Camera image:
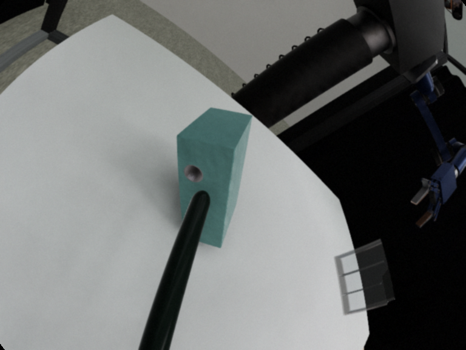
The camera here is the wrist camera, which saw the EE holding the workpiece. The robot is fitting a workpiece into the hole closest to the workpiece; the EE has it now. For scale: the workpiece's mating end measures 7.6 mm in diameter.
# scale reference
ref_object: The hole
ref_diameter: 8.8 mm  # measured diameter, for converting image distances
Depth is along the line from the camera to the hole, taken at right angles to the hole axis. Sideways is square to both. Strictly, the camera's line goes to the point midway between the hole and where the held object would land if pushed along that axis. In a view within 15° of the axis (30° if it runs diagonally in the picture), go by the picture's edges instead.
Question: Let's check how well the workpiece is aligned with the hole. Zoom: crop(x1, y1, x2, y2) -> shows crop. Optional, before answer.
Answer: crop(140, 150, 250, 260)
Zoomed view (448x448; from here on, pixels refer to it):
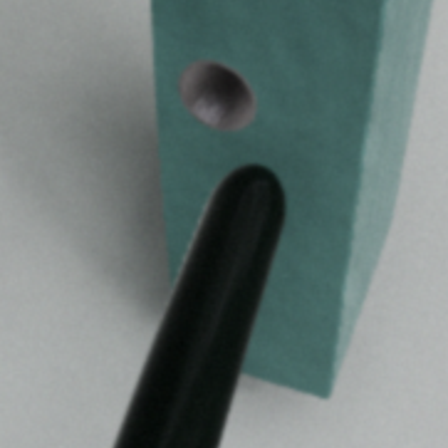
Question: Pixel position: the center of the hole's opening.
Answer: (216, 96)
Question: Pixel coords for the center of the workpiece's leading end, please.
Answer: (260, 172)
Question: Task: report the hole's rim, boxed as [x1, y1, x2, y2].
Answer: [181, 63, 252, 127]
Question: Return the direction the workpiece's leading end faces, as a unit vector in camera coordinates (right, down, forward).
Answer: [0.13, -0.60, 0.79]
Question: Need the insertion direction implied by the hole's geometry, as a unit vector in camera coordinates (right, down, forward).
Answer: [0.24, -0.56, 0.79]
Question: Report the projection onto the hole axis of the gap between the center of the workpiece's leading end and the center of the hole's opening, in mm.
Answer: 11.3 mm
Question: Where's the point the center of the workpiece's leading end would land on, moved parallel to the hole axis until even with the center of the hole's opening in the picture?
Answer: (296, 107)
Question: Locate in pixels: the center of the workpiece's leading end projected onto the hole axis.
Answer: (173, 158)
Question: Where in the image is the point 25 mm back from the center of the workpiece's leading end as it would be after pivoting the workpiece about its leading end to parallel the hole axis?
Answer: (151, 369)
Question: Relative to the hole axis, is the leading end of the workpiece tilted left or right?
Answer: left
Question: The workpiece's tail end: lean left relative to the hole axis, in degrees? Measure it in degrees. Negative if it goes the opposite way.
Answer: -7
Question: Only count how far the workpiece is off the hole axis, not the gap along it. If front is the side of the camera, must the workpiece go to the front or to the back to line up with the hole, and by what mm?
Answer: To the back, 5.1 mm.
